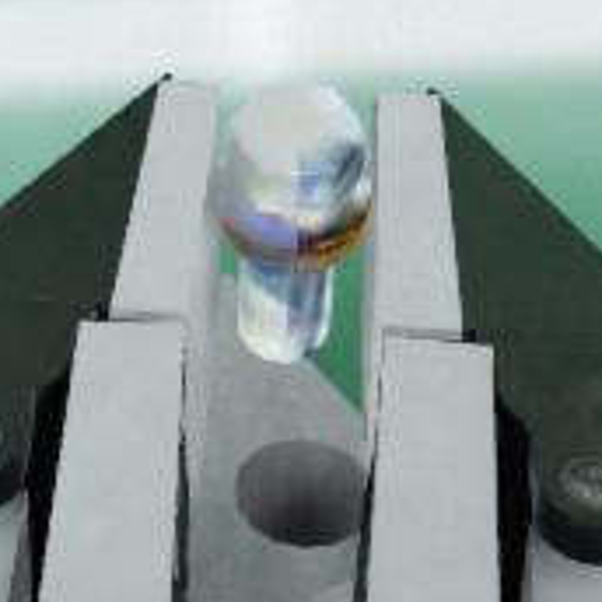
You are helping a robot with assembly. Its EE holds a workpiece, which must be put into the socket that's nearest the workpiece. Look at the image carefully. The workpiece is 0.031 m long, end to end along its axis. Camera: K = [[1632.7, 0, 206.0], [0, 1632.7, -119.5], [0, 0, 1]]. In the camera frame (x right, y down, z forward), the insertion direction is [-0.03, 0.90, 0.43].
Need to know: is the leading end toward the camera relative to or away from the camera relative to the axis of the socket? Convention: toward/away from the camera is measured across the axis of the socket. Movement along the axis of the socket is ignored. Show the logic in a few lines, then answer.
Leading end at [283, 328], socket at [304, 491]
Gap along the axis ≈ 20.8 mm
Pushed straight in, it lands at [273, 475]
Its miss has a component of 12.0 px away from the camera
Scale that way ≈ 6.87 px/mm
Offset = 12.0 / 6.87 = 1.7 mm
So: Away
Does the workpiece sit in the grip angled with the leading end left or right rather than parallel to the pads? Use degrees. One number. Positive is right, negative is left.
-2
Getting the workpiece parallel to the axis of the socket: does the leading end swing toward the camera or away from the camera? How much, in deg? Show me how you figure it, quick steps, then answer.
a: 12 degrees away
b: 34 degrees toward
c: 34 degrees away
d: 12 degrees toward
If it were straight, the workpiece would be seen about 49° from end-on
It's seen about 37° from end-on
Its back end leans 49 - 37 = 12° toward the camera, so its leading end points away from the camera
So: d
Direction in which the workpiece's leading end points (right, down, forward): [-0.01, 0.78, 0.62]
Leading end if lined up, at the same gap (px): [316, 343]
